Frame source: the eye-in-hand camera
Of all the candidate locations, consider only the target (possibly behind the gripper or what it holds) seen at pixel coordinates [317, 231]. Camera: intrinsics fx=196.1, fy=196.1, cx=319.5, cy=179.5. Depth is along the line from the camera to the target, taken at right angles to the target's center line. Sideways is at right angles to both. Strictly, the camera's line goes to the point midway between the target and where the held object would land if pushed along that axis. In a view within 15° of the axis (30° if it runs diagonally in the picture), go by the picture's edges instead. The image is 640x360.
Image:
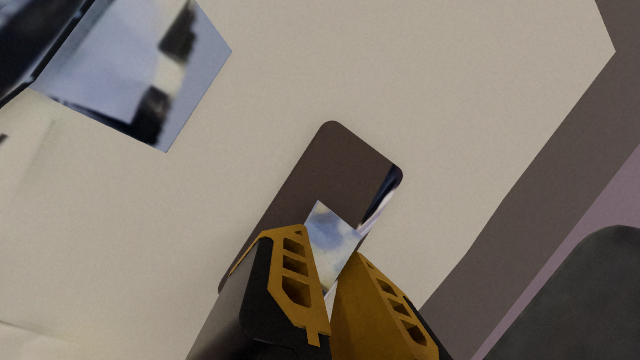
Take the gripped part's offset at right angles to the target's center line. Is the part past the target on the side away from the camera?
Yes
